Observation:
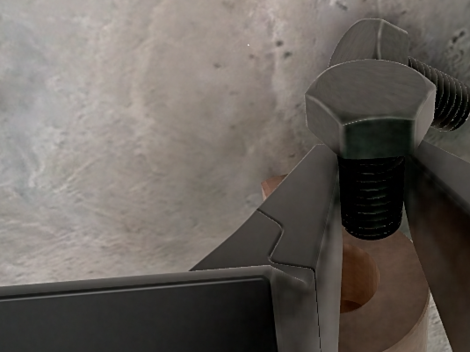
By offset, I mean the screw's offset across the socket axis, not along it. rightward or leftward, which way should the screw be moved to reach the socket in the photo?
leftward
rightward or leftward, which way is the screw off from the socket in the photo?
rightward
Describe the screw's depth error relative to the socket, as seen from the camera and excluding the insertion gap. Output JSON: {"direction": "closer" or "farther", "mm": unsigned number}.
{"direction": "farther", "mm": 3.0}
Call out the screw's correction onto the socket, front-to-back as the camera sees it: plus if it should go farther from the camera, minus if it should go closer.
-3.0 mm
